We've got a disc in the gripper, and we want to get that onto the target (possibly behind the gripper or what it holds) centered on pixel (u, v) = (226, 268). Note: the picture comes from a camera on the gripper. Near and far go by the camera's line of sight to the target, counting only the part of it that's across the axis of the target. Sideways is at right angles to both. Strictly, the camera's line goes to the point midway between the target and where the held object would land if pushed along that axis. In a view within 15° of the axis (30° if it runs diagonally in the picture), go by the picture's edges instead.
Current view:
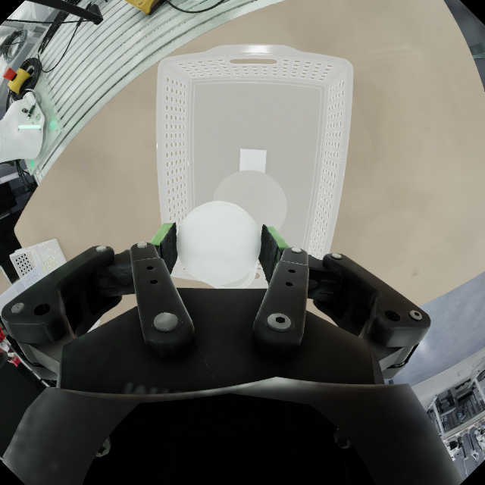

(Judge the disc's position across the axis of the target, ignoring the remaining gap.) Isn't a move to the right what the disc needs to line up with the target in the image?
Yes
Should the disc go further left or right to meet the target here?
right
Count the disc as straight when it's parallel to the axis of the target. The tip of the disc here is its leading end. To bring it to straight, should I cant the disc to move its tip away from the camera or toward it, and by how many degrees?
Tip toward the camera, 16°
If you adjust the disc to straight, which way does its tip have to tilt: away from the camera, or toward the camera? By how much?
Toward the camera, 16 degrees
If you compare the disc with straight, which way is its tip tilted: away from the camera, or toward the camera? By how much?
Away from the camera, 16 degrees
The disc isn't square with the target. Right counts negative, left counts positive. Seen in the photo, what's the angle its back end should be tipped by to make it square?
9°
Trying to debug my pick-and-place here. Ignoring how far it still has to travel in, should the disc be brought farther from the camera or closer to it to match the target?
Farther
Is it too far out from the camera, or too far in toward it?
Too far in toward the camera, 24.8 mm.
